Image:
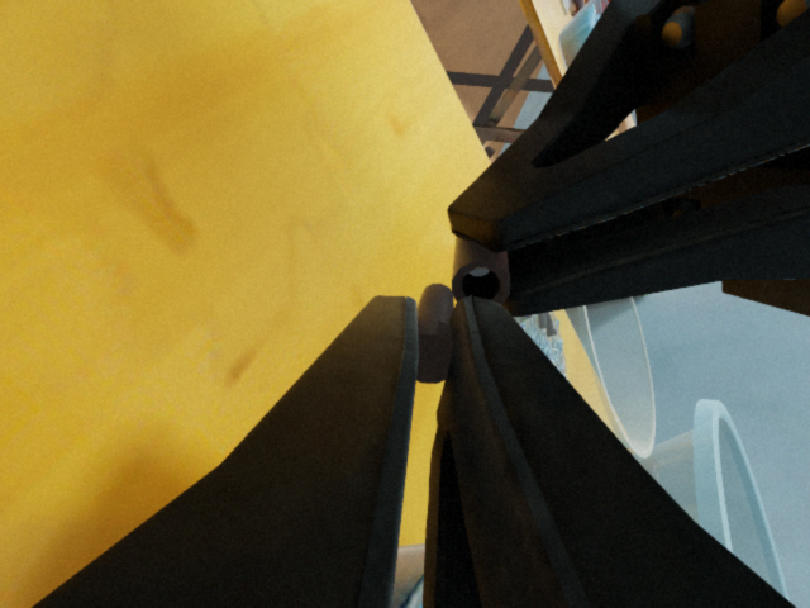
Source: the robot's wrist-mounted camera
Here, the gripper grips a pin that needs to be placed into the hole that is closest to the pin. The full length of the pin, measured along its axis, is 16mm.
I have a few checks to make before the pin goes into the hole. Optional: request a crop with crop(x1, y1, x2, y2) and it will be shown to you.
crop(320, 230, 510, 420)
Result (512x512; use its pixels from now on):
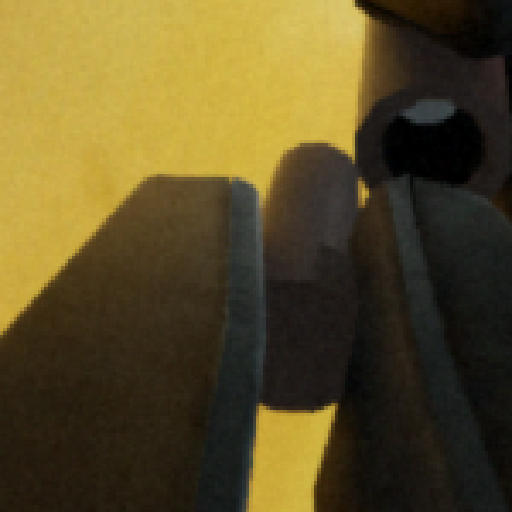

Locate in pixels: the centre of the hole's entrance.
(432, 153)

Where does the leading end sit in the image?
(316, 181)

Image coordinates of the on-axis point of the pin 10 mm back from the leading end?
(302, 276)

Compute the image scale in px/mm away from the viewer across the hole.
16.6

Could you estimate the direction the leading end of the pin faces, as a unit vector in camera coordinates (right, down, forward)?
[0.12, -0.44, 0.89]

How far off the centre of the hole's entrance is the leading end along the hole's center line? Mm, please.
3.5 mm

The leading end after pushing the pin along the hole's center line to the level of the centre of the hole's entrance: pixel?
(321, 150)

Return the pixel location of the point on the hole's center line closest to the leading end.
(432, 185)

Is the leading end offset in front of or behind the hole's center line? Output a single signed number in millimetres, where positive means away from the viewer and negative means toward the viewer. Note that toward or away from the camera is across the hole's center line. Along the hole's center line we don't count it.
0.3

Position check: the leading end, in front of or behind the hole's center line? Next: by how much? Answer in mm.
0.3 mm behind

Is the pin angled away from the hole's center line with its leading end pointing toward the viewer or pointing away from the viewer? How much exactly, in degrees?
3.6 degrees away

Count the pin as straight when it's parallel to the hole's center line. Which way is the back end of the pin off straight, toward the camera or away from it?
Toward the camera, by 3.6°.
